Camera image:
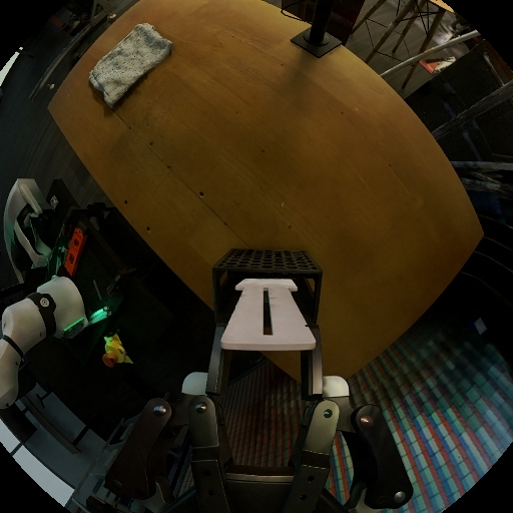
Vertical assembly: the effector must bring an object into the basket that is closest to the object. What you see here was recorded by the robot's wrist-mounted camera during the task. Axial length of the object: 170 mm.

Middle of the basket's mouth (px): [266, 297]
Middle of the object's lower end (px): [268, 290]
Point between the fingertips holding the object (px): [267, 330]
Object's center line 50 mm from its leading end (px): [269, 300]
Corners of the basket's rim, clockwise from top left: [215, 270], [318, 273], [313, 321], [217, 317]
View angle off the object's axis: 11 deg
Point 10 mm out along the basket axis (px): [265, 300]
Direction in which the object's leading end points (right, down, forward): [0.03, -0.04, 1.00]
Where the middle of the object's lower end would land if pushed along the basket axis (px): [268, 289]
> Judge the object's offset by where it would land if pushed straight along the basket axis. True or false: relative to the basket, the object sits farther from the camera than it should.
False
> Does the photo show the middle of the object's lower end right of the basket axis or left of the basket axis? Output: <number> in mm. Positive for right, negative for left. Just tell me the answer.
+2
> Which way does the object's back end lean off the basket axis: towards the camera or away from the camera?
Towards
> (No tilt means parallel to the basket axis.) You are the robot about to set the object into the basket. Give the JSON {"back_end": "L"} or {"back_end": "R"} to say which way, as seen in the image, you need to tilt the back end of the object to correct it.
{"back_end": "L"}
